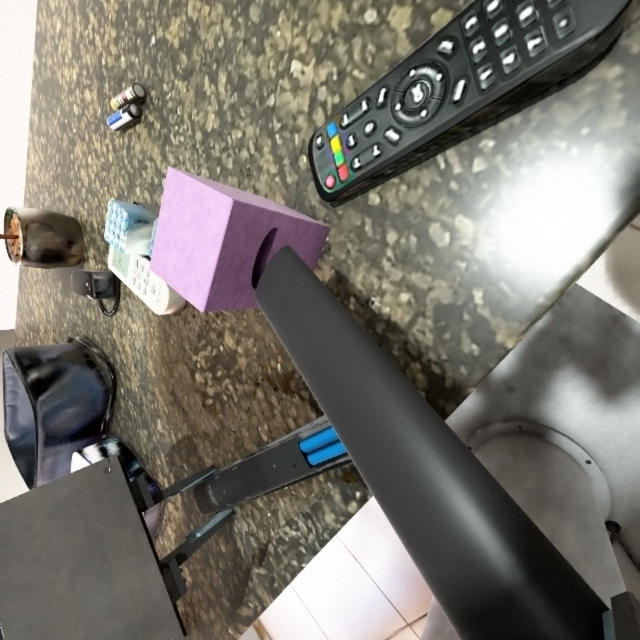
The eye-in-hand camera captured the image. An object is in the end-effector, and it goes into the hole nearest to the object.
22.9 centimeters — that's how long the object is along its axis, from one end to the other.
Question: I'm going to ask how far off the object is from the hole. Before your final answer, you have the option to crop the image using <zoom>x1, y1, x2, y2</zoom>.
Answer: <zoom>200, 140, 580, 520</zoom>
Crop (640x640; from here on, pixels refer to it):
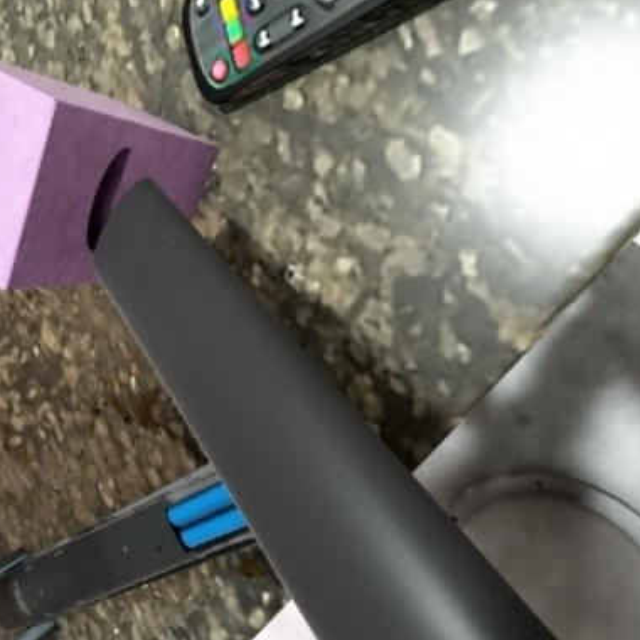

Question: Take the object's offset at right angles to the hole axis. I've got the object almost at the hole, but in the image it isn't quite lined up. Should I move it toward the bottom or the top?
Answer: top

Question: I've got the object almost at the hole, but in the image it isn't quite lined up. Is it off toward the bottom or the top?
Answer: bottom

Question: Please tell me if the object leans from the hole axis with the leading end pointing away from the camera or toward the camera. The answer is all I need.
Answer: away

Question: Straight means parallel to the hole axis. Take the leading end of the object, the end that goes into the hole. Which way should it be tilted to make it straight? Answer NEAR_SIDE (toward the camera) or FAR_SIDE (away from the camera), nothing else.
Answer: NEAR_SIDE

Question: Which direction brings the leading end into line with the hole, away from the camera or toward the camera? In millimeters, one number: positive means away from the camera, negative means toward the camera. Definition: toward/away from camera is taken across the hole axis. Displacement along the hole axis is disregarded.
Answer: 7

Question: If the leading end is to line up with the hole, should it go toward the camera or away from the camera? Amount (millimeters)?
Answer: 7 mm away
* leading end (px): [114, 227]
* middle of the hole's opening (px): [103, 201]
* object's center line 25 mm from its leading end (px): [148, 275]
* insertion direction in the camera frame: [-0.75, -0.49, 0.44]
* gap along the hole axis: 16 mm
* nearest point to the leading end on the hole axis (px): [135, 220]
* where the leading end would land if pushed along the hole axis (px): [83, 207]
